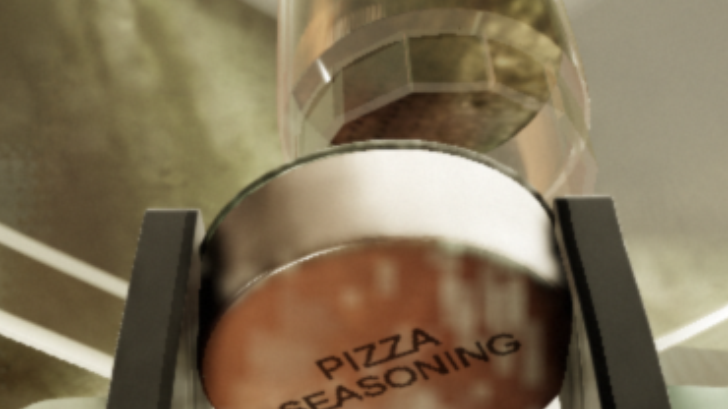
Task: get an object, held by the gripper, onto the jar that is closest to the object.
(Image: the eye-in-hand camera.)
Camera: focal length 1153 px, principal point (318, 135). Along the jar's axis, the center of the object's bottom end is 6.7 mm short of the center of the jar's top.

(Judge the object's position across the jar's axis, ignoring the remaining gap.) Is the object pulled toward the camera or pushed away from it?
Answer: pushed
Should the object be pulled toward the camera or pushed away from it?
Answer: pulled
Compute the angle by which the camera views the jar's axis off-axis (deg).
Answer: 45
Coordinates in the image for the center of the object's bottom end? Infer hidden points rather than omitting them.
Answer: (378, 271)
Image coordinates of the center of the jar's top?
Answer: (445, 200)
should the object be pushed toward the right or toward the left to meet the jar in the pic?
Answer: toward the right
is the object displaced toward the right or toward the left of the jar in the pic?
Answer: toward the left
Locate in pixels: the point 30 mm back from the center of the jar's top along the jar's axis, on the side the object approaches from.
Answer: (474, 401)
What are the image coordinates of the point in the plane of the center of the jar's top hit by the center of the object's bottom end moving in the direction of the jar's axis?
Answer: (375, 231)
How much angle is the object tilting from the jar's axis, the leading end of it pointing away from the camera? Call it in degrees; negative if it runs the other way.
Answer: -1
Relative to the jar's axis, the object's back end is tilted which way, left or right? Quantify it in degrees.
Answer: 1° right
